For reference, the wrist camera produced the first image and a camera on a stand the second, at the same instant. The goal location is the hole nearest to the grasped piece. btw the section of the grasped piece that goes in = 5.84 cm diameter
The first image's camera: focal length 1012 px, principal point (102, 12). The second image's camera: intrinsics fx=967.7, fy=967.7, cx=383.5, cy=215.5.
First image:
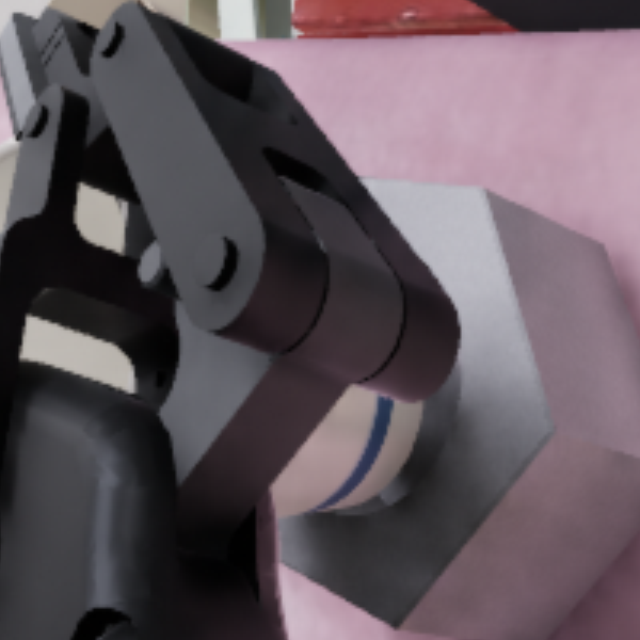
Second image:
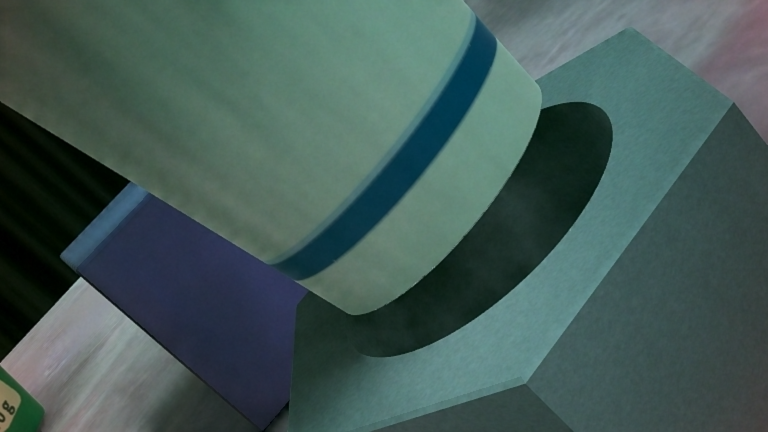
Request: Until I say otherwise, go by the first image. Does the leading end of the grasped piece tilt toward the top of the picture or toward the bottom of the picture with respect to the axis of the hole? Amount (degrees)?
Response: Up, 6°
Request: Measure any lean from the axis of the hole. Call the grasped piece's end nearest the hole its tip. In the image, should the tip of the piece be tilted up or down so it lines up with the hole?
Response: down
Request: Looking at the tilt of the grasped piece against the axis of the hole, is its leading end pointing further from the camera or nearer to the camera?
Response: Further
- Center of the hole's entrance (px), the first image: (348, 367)
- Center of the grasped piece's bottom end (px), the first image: (323, 377)
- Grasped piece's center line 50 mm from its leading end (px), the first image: (152, 354)
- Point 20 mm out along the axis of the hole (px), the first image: (284, 347)
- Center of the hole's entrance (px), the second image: (470, 222)
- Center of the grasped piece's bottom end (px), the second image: (436, 195)
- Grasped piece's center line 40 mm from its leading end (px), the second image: (257, 46)
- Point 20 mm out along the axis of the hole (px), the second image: (393, 142)
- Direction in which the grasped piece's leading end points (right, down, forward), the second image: [0.75, 0.61, 0.25]
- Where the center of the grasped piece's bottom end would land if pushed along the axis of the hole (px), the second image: (461, 221)
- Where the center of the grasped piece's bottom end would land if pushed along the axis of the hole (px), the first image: (344, 383)
